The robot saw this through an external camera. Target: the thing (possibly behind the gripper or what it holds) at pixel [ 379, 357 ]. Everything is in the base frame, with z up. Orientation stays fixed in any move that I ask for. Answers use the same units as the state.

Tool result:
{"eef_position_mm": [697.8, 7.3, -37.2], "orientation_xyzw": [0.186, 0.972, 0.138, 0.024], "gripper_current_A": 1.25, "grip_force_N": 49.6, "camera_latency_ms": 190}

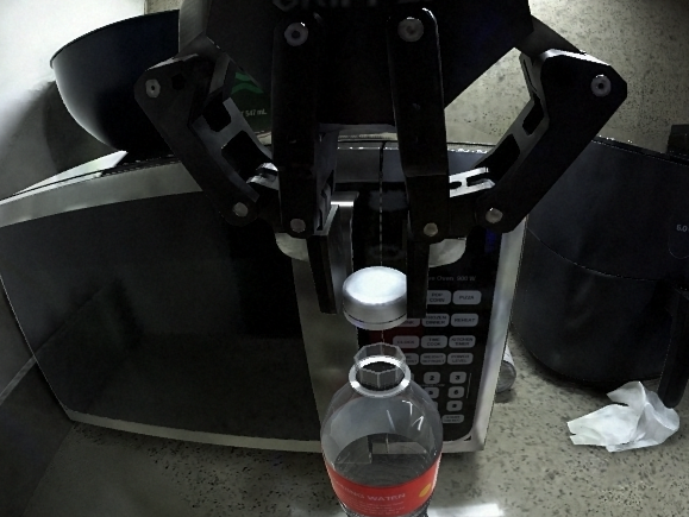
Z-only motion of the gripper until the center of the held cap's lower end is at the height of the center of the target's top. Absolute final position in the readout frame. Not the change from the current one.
[697.8, 7.3, -62.9]
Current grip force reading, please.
49.6 N
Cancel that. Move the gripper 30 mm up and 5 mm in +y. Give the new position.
[697.8, 12.3, -7.2]
